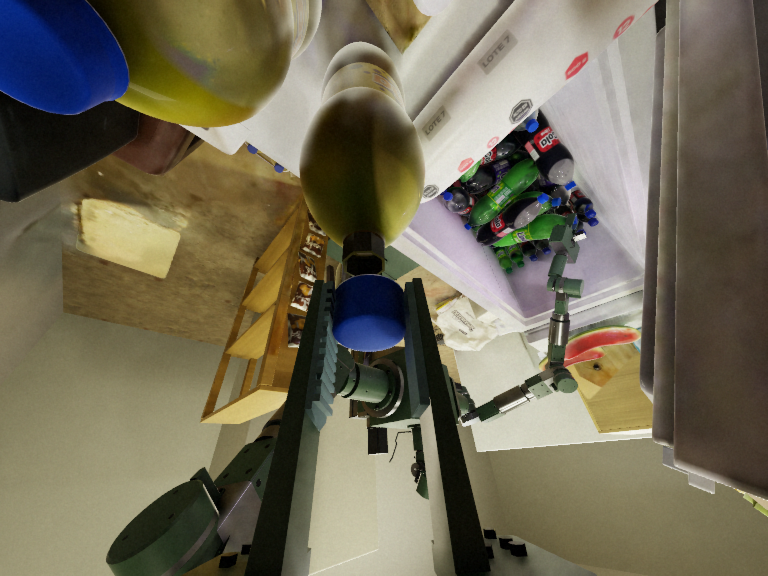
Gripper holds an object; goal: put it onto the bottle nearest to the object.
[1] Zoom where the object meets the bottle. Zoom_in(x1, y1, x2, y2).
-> zoom_in(220, 190, 460, 430)
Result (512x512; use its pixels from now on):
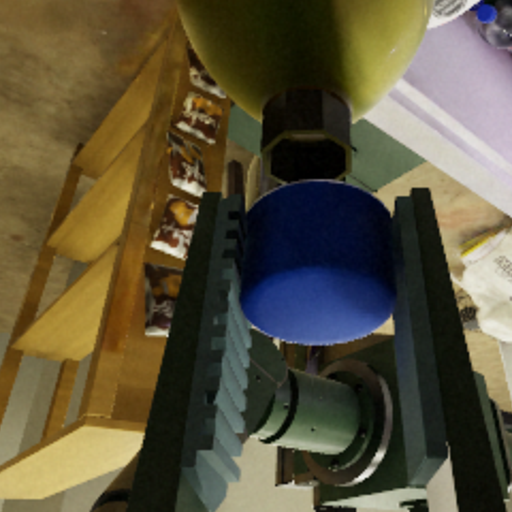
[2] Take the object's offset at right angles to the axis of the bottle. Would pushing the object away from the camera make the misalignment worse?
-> No
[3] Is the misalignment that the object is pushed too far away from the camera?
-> No
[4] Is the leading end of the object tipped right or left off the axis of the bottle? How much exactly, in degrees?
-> 1° right
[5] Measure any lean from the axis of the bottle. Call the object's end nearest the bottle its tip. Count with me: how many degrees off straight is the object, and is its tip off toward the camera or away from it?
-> 6 degrees, away from the camera.
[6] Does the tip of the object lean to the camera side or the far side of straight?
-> It leans to the far side, by 6°.
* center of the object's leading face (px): [318, 233]
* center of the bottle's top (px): [306, 162]
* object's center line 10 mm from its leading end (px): [318, 272]
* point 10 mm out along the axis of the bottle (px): [306, 191]
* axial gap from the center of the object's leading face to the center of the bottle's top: 31.8 mm
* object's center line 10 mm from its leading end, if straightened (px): [319, 276]
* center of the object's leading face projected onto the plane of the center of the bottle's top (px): [316, 125]
